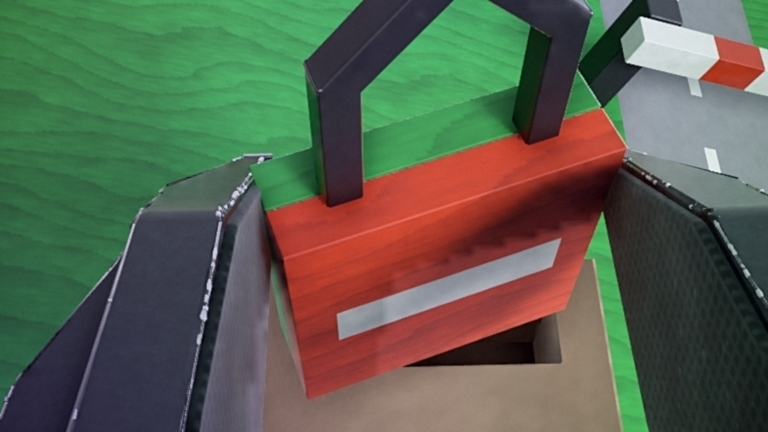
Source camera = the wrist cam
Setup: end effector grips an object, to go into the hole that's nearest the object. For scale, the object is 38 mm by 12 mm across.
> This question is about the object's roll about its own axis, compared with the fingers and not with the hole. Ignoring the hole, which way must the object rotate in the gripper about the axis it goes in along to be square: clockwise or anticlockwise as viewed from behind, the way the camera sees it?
clockwise
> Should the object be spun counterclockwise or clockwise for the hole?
Clockwise
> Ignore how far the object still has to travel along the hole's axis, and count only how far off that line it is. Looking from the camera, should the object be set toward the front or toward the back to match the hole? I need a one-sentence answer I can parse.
It should be set toward the back.
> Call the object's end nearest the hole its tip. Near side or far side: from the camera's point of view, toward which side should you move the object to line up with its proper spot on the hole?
Far side
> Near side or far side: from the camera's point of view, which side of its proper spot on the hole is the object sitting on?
Near side
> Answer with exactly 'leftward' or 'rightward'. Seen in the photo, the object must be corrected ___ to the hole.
rightward
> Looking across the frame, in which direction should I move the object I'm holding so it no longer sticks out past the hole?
To the right.
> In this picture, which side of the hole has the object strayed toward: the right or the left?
It has strayed toward the left.
